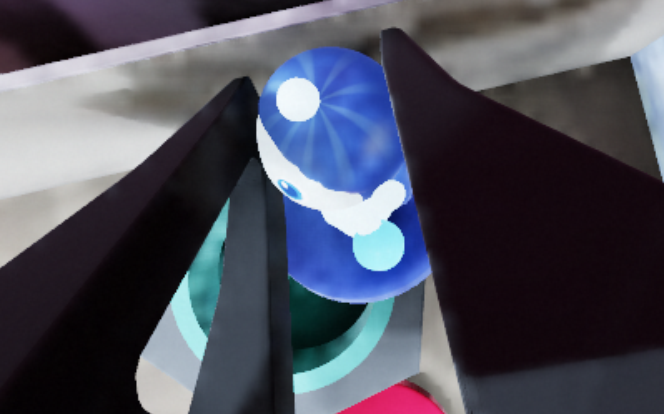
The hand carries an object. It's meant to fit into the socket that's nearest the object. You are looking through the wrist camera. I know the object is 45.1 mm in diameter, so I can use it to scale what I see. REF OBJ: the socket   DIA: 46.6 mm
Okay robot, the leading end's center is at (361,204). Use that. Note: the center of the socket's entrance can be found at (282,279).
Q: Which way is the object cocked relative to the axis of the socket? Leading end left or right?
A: right

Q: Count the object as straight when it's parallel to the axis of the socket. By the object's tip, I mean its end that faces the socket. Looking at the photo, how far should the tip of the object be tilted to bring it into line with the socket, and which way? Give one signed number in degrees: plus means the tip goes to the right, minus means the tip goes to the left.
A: -10°

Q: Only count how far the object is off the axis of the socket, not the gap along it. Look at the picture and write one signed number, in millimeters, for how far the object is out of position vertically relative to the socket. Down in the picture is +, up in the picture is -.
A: -18.3 mm

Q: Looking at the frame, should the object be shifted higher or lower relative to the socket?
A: Lower

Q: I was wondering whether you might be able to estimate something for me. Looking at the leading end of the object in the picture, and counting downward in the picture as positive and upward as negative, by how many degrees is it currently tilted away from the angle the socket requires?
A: +16°
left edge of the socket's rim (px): (187,279)
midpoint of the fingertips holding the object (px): (324,84)
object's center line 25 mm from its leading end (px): (335,164)
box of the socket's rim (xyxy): [188, 185, 376, 374]
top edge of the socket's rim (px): (283,185)
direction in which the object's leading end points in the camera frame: [0.18, 0.32, 0.93]
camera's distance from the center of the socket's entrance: 14.5 cm
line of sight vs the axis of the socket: 11 degrees

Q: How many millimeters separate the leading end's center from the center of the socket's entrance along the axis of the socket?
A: Hard to tell from nearly end-on: about 3 to 19 mm. A side view would settle it.
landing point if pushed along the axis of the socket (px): (362,205)
